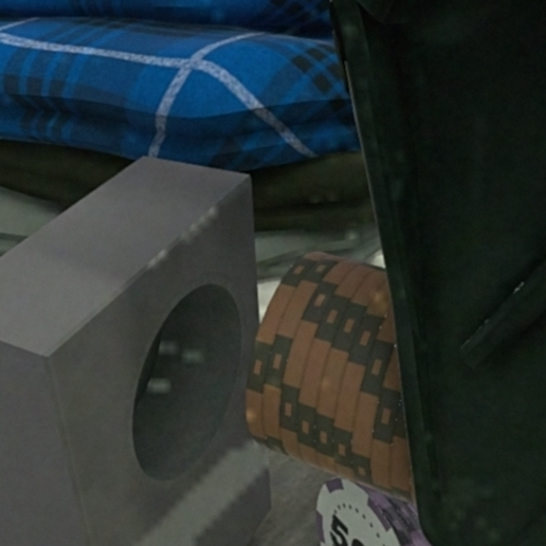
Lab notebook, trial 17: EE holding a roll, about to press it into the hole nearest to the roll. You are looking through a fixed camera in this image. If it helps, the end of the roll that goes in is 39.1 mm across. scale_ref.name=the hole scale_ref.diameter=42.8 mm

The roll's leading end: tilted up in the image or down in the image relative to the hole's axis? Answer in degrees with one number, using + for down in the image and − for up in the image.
-1.0
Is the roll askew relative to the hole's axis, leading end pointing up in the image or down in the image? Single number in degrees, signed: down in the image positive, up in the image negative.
-1.0
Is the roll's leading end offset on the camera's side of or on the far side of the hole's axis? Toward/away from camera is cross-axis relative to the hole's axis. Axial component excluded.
camera's side
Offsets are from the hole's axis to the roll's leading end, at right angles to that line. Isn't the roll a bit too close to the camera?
Yes
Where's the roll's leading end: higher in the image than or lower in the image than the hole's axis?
higher
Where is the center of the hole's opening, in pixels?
x=191, y=382
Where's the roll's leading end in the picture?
x=294, y=349
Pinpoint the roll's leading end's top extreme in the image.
x=324, y=254
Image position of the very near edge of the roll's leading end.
x=256, y=333
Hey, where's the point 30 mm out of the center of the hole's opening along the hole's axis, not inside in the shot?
x=323, y=426
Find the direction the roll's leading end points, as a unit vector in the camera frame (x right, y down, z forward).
[-0.82, -0.22, 0.52]
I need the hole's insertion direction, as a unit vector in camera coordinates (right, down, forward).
[-0.83, -0.20, 0.52]
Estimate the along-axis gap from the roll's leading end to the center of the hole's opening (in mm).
22.0
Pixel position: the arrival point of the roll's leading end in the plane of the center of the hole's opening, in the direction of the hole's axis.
x=198, y=321
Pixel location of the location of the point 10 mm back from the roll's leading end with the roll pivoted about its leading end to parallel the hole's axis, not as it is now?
x=343, y=363
